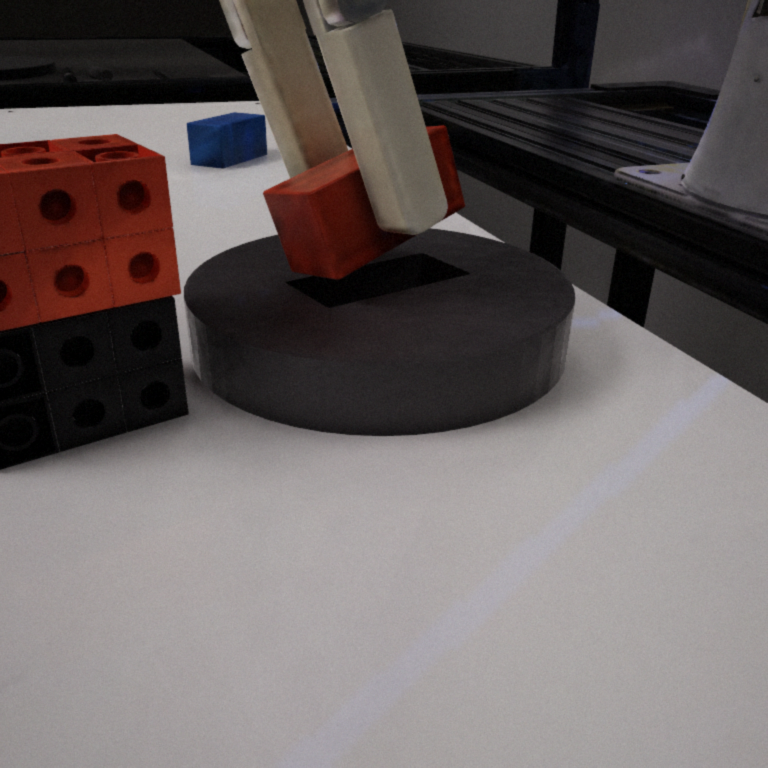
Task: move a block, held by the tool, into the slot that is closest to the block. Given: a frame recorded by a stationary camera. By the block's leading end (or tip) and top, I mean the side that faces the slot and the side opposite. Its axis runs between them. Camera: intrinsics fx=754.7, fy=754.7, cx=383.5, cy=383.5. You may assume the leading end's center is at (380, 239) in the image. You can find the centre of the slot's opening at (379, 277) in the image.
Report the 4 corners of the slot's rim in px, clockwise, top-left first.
(284, 282), (422, 252), (471, 273), (327, 308)
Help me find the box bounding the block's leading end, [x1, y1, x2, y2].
[290, 204, 467, 281]
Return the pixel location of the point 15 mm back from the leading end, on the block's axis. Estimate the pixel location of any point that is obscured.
(367, 198)
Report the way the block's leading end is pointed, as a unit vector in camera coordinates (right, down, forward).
[0.28, 0.84, 0.47]
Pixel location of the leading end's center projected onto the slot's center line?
(380, 239)
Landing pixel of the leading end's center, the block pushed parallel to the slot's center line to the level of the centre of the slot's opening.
(379, 277)
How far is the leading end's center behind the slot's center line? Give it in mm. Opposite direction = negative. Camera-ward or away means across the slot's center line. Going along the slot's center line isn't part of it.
0.3
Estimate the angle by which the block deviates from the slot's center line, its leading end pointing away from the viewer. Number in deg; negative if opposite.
1
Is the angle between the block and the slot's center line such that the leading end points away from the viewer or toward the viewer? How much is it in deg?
Away, 1°
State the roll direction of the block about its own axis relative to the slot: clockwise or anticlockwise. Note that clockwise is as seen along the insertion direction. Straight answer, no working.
Anticlockwise
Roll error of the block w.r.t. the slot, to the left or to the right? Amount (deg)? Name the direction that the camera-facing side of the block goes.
Right, 5°
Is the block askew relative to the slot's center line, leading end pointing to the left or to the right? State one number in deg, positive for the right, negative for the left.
17
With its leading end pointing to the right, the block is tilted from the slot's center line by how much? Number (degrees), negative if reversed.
17
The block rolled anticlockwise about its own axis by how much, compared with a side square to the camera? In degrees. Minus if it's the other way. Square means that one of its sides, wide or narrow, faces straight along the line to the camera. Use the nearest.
35
